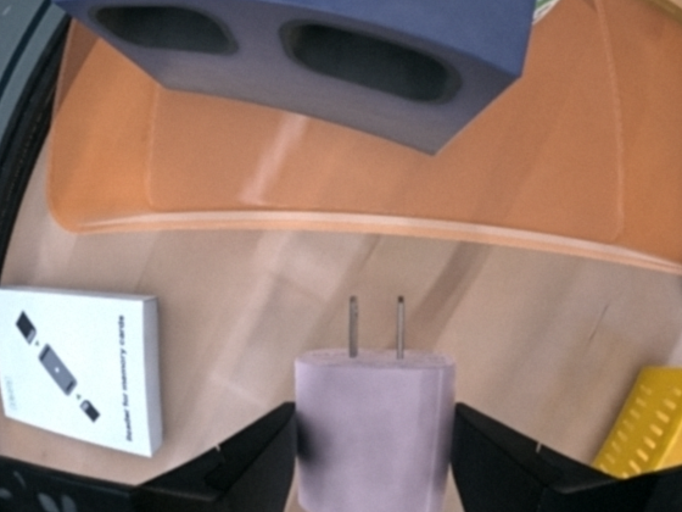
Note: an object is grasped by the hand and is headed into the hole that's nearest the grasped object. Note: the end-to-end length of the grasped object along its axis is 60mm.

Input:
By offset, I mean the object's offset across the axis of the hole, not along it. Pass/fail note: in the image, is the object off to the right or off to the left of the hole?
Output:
Off to the right

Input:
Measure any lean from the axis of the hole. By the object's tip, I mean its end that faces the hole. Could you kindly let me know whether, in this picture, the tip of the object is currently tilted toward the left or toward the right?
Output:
The tip is tilted toward the left.

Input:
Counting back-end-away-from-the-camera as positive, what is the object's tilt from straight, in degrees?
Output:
-7 degrees

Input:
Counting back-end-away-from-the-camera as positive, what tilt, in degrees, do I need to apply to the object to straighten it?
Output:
7 degrees
